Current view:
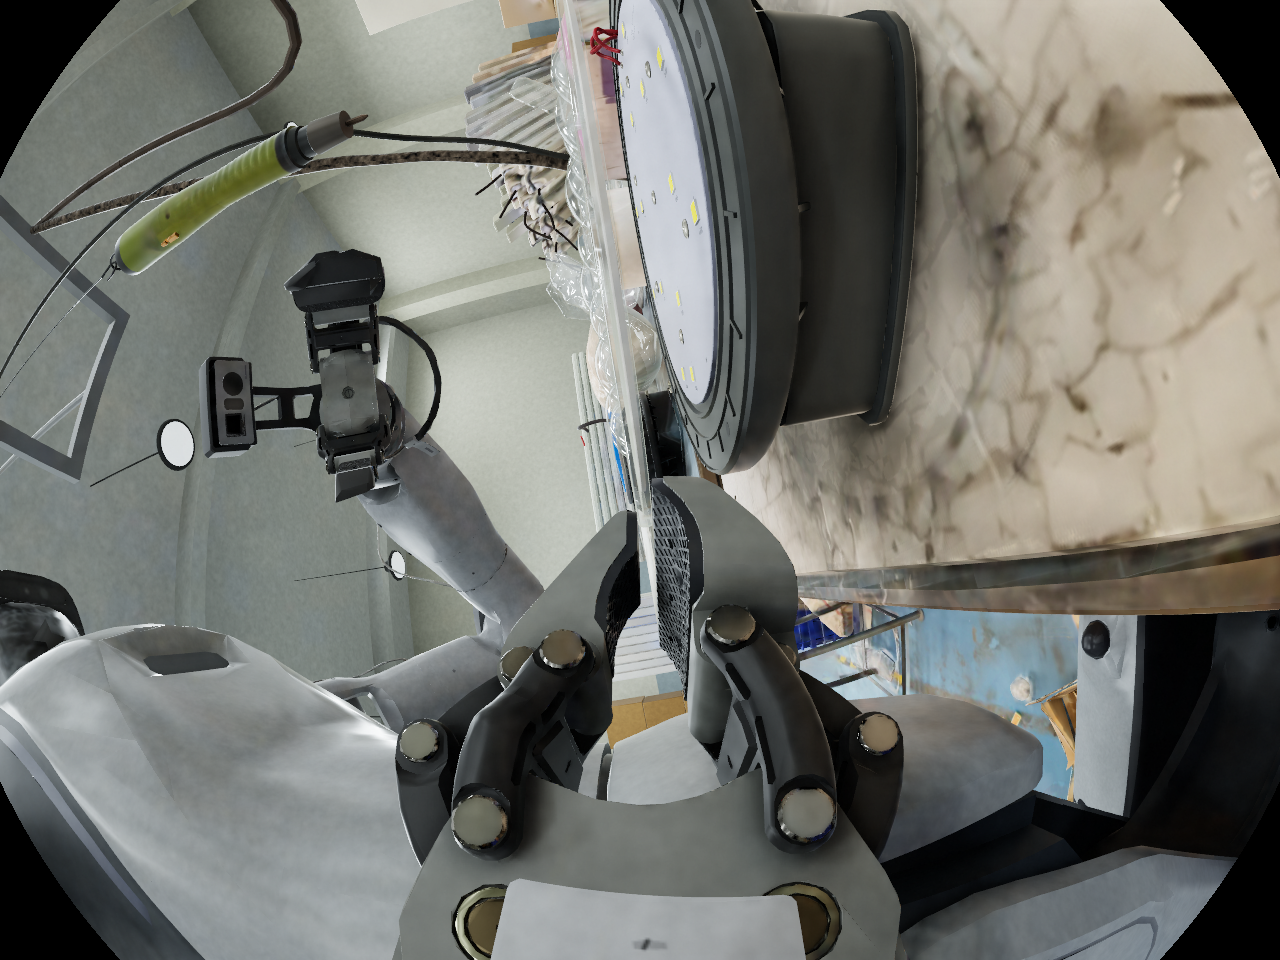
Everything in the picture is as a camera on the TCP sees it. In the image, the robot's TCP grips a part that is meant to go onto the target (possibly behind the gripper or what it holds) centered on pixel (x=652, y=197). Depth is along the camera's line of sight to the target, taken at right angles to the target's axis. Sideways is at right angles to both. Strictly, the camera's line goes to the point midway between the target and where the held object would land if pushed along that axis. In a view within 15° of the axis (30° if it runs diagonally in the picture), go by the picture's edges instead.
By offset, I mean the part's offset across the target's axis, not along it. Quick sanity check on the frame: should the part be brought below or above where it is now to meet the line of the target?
Above
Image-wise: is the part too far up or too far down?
Too far down
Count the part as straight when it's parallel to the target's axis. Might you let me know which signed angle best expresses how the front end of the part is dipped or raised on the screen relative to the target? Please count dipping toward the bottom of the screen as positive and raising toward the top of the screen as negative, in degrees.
+2°
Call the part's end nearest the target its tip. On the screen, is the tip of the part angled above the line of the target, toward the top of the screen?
No
